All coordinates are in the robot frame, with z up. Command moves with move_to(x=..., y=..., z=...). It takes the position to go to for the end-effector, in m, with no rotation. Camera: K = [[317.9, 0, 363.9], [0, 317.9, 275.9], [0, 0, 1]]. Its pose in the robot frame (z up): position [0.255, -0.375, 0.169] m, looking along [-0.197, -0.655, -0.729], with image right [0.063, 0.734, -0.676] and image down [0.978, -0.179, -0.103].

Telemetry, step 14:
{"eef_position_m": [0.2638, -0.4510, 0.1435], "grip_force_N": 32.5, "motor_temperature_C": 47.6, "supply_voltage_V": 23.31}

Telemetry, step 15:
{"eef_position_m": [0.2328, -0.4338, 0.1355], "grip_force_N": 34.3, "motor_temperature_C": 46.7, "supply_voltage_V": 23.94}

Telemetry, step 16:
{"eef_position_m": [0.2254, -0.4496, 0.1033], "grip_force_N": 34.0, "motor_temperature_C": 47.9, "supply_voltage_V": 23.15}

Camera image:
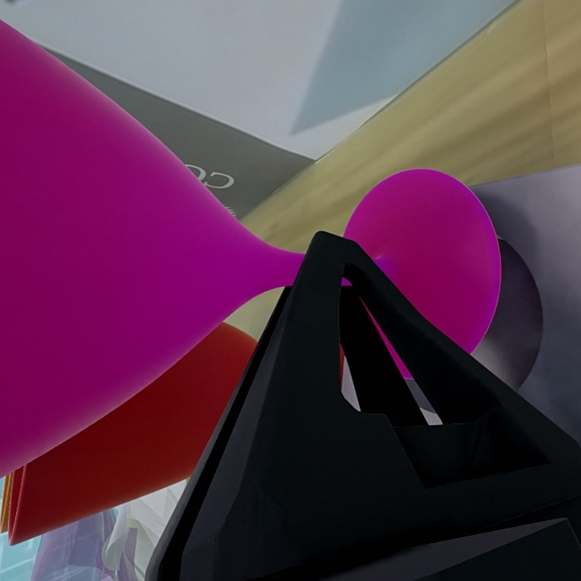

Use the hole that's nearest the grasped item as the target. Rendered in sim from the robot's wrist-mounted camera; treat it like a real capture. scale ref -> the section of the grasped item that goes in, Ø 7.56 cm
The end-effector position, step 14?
[0.2638, -0.4510, 0.1435]

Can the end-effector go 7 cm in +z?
move_to(x=0.2254, y=-0.4496, z=0.1733)
